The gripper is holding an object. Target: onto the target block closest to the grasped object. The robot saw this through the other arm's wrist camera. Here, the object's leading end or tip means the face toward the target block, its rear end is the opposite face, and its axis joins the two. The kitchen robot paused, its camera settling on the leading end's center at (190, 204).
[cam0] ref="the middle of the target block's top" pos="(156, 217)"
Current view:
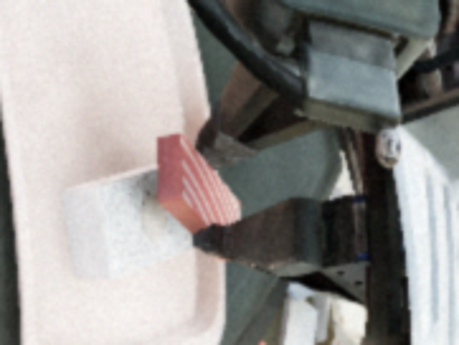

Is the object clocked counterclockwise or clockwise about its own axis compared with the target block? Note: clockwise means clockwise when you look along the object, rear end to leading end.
clockwise
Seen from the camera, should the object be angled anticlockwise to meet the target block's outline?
Yes
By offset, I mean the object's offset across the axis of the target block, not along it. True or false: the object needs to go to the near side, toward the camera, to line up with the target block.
True
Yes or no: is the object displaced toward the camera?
No
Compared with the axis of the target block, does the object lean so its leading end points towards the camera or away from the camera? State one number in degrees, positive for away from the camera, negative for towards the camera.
-13.6
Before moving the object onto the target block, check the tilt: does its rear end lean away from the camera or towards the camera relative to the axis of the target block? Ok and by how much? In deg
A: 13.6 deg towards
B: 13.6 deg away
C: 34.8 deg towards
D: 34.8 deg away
B
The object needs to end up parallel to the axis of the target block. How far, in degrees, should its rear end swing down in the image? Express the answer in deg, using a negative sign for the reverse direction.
0.9
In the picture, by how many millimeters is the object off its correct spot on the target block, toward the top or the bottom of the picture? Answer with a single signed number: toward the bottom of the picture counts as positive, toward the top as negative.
-4.0 mm
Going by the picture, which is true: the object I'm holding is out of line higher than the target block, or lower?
higher
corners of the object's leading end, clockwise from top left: (154, 137), (217, 205), (217, 261), (155, 202)
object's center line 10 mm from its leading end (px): (211, 202)
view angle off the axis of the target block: 53.6 deg
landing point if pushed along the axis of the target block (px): (163, 206)
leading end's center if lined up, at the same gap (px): (183, 215)
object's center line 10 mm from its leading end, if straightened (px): (209, 203)
